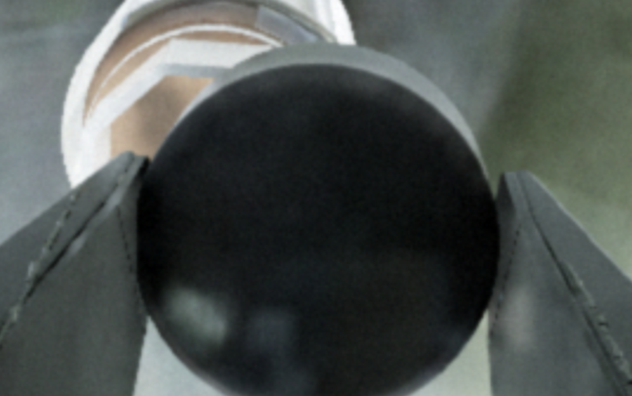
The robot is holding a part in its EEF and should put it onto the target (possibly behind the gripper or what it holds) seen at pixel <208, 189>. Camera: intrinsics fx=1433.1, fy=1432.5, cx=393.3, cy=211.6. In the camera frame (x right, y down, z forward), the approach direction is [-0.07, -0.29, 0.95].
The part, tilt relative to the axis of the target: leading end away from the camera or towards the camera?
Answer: Away
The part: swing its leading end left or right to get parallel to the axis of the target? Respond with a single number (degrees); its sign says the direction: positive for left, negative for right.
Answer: 4
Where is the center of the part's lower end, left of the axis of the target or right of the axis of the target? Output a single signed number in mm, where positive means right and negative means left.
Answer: 12.9
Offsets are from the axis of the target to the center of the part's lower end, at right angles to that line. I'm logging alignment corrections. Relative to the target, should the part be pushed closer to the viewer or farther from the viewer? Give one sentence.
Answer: It should be pushed farther from the viewer.
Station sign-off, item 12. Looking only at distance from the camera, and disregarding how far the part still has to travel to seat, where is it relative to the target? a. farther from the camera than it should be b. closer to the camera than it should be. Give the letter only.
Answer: b
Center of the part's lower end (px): (322, 207)
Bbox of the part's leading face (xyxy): [156, 41, 488, 364]
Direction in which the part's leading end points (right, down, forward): [-0.01, -0.22, 0.97]
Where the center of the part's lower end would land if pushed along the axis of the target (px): (320, 186)
